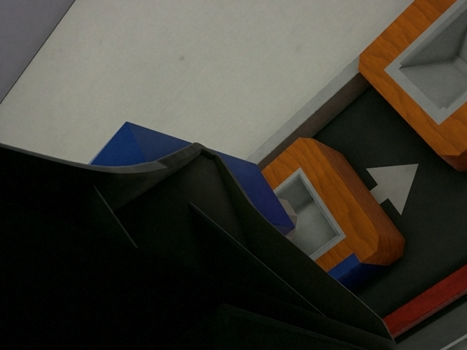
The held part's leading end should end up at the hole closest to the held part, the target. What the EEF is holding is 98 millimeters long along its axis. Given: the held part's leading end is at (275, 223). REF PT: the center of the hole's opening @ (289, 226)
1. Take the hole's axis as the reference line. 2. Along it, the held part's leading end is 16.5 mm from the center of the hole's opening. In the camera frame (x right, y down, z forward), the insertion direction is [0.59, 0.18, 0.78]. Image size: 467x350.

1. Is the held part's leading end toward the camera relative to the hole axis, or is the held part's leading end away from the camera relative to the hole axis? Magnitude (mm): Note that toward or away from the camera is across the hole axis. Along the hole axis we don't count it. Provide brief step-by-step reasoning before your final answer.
Leading end at (275, 223), hole at (289, 226)
Gap along the axis ≈ 16.5 mm
Pushed straight in, it lands at (294, 226)
Its miss has a component of 4.8 px toward the camera
Scale that way ≈ 1.98 px/mm
Offset = 4.8 / 1.98 = 2.4 mm
=> Toward, 2.4 mm
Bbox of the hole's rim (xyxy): [247, 174, 338, 279]
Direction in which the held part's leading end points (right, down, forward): [0.58, 0.16, 0.80]
